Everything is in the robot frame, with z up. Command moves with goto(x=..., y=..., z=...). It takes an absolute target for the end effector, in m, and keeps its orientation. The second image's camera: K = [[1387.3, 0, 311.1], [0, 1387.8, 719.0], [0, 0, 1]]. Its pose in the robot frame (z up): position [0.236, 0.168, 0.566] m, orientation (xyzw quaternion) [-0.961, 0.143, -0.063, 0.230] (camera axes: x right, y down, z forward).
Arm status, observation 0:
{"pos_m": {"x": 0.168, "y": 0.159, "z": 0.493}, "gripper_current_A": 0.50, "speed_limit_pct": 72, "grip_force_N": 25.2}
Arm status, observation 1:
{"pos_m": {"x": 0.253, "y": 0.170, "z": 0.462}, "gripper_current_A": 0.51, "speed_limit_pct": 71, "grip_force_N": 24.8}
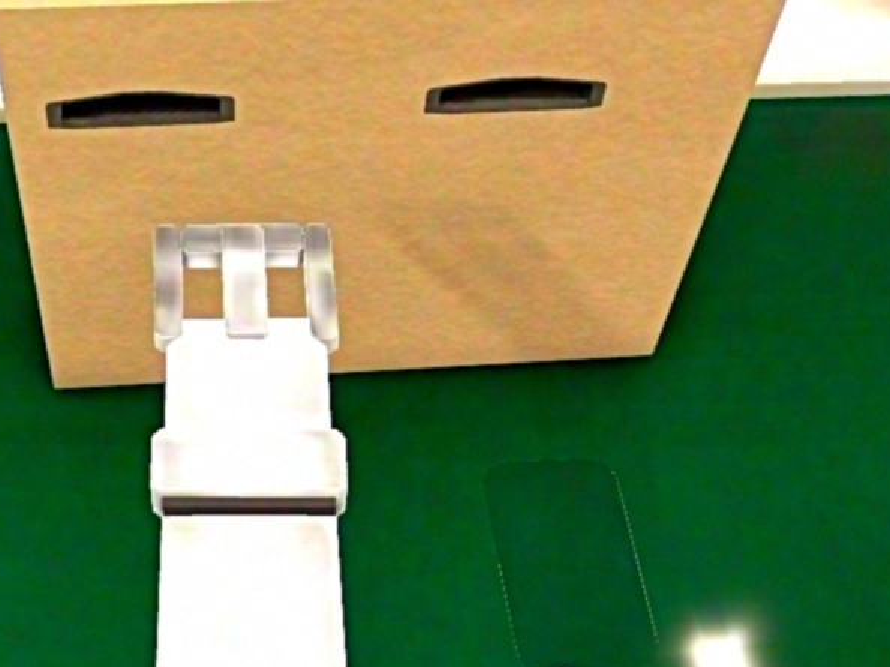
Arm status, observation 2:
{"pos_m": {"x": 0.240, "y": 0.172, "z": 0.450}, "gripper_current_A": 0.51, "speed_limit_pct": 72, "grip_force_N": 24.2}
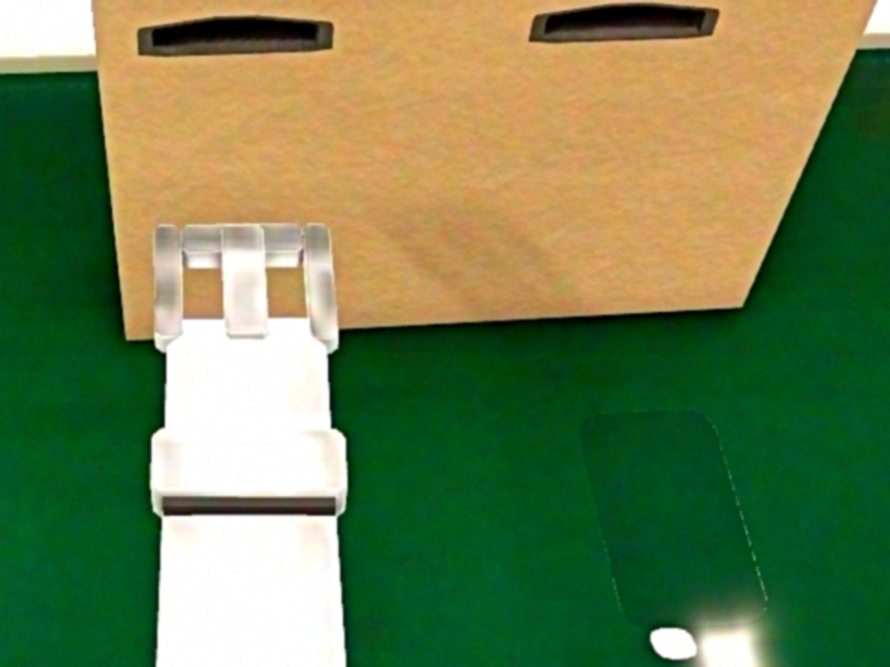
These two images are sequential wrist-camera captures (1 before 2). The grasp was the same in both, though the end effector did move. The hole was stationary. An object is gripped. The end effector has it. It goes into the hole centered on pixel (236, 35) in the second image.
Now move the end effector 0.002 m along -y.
goto(x=0.240, y=0.170, z=0.450)
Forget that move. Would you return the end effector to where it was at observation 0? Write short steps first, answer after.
Now at {"x": 0.240, "y": 0.172, "z": 0.450}
Move by {"x": -0.072, "y": -0.013, "z": 0.043}
x: 0.240 - 0.072 = 0.168
y: 0.172 - 0.013 = 0.159
z: 0.450 + 0.043 = 0.493
So: goto(x=0.168, y=0.159, z=0.493)
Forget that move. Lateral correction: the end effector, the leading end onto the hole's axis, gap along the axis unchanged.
goto(x=0.243, y=0.171, z=0.446)
